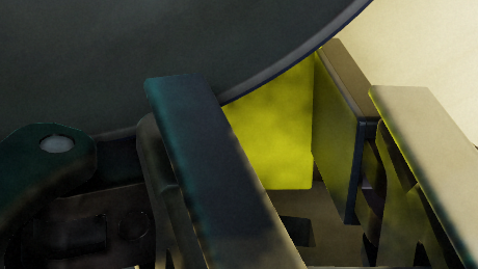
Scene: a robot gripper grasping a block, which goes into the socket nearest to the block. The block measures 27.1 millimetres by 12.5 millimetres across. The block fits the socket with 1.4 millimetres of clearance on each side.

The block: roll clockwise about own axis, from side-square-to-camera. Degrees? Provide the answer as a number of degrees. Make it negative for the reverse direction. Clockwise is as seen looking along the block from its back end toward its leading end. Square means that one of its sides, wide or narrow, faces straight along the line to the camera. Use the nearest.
-18

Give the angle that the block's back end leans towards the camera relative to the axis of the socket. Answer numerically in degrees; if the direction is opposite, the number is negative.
1

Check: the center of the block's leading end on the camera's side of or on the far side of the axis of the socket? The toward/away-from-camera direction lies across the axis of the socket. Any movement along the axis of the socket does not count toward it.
Far side

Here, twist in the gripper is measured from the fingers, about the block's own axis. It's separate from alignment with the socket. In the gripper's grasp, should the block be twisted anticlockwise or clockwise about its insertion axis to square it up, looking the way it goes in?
Clockwise

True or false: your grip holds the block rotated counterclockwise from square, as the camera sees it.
True

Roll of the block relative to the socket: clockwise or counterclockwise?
Counterclockwise

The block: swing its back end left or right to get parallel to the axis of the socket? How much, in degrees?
0°

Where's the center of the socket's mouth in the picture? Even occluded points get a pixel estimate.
[239, 224]

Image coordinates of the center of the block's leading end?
[241, 180]

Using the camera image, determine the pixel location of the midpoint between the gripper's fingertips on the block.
[246, 78]

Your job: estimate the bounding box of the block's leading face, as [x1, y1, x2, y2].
[174, 170, 312, 191]

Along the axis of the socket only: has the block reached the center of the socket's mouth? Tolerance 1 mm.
No

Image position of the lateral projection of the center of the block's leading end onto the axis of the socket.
[241, 189]

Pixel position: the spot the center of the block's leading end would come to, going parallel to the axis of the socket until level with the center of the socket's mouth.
[239, 214]
